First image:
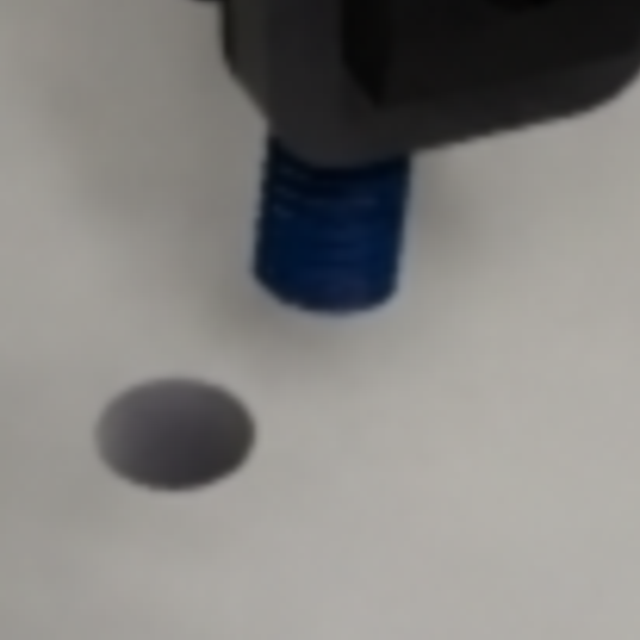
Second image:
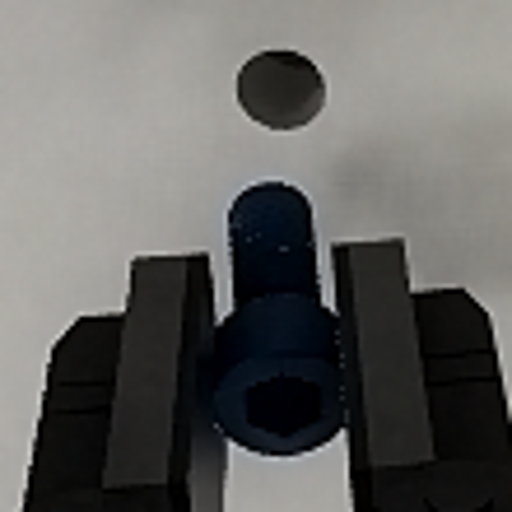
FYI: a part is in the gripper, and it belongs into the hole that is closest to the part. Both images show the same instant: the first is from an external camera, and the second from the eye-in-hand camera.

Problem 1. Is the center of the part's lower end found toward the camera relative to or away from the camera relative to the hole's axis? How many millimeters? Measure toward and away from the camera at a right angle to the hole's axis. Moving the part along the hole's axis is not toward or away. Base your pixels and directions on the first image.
2.6 mm away

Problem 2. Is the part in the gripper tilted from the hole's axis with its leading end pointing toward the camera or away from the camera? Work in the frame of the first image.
Toward

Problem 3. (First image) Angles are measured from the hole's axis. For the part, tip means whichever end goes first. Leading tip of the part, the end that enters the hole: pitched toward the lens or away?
Toward the lens

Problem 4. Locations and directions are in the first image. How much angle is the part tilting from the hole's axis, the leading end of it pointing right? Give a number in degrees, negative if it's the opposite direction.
-4

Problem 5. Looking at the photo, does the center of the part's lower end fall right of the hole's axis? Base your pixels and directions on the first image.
Yes

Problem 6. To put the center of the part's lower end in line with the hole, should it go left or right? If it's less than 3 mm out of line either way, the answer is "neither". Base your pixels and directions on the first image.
Left

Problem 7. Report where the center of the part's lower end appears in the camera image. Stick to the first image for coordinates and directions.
(324, 279)

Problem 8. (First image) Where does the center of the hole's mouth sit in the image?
(174, 431)

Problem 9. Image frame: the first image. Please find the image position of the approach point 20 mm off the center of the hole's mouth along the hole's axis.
(172, 162)

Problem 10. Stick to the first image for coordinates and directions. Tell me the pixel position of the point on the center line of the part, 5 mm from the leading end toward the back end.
(331, 201)

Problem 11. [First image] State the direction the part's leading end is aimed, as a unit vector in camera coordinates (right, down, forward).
[-0.09, 0.88, 0.47]

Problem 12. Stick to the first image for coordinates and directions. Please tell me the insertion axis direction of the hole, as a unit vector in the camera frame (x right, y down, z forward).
[-0.04, 0.77, 0.64]

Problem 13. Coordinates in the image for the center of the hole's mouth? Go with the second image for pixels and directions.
(280, 90)

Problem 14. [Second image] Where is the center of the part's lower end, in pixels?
(269, 212)

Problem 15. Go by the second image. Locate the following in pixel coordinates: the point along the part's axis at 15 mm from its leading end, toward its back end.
(276, 308)

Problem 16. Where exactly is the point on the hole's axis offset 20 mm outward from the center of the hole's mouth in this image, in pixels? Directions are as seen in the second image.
(254, 188)

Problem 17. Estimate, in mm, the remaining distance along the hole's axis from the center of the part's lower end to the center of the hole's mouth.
9.5 mm

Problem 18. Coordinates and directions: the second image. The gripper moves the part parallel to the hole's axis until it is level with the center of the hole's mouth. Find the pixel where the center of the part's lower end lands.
(281, 165)

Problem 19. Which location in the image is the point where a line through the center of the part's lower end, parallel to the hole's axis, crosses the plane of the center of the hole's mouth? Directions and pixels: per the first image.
(320, 401)

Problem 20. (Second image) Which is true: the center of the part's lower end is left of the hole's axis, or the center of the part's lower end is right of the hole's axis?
Right
